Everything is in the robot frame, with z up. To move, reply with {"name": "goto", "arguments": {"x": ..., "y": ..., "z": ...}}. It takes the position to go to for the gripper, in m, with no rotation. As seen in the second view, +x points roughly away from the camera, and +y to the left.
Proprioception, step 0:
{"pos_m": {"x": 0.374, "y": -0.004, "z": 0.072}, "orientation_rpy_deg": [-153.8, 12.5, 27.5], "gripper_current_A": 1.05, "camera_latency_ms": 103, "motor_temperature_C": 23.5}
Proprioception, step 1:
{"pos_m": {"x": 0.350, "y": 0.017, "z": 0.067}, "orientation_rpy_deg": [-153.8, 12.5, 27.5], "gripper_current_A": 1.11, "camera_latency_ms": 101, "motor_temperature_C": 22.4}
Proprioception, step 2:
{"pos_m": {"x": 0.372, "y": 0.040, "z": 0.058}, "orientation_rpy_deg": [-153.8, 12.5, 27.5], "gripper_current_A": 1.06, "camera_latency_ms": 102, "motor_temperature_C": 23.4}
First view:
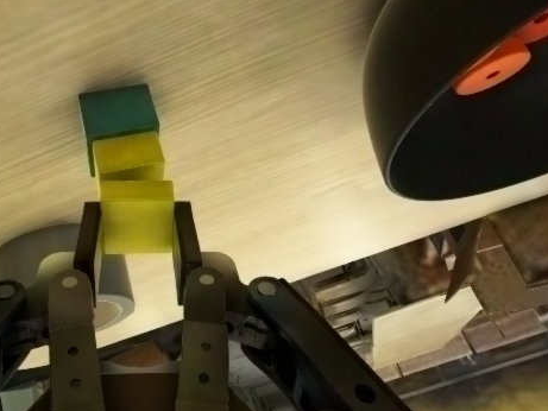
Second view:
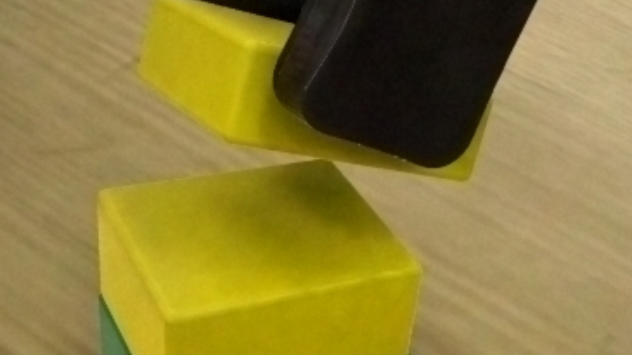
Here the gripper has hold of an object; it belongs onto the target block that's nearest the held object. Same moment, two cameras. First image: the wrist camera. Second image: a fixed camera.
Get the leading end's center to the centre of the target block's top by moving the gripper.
{"name": "goto", "arguments": {"x": 0.369, "y": 0.044, "z": 0.046}}
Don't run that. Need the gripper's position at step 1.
{"x": 0.350, "y": 0.017, "z": 0.067}
